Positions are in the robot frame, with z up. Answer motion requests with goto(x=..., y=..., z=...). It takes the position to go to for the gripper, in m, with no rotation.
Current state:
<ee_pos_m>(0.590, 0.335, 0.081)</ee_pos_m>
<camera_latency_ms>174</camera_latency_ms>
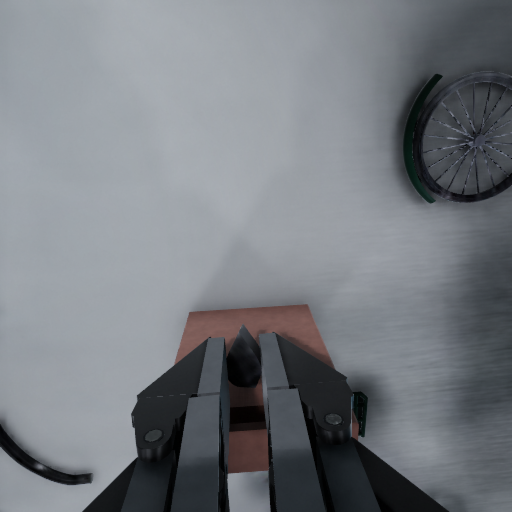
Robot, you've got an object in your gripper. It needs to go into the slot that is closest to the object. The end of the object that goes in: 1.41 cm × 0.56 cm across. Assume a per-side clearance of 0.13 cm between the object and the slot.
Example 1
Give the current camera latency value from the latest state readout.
174 ms

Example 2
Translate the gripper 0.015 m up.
goto(x=0.590, y=0.335, z=0.096)
